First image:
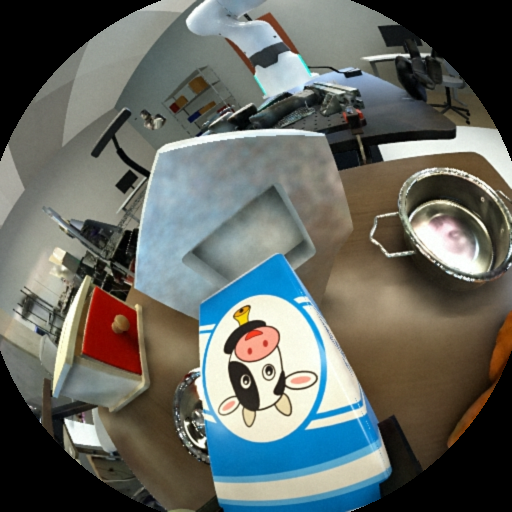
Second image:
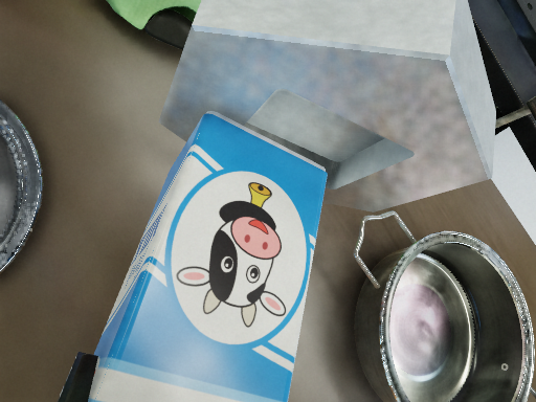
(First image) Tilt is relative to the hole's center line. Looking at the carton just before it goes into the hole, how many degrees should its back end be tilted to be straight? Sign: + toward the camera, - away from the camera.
-9°
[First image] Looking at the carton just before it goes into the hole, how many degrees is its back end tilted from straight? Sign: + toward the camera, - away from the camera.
+9°
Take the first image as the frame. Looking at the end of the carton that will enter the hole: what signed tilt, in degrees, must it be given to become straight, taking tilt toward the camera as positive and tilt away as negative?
9°
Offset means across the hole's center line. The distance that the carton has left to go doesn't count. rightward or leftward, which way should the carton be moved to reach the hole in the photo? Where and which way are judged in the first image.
rightward
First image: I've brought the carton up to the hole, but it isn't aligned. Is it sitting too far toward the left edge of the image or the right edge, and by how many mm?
The left edge, 7.2 mm
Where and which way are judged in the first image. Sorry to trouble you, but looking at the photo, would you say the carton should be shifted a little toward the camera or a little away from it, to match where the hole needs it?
toward
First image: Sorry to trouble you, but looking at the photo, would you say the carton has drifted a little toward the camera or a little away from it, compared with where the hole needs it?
away
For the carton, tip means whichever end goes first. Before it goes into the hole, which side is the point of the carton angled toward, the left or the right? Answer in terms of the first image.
It's angled toward the right.
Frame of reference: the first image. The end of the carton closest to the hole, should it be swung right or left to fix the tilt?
It should be swung left.
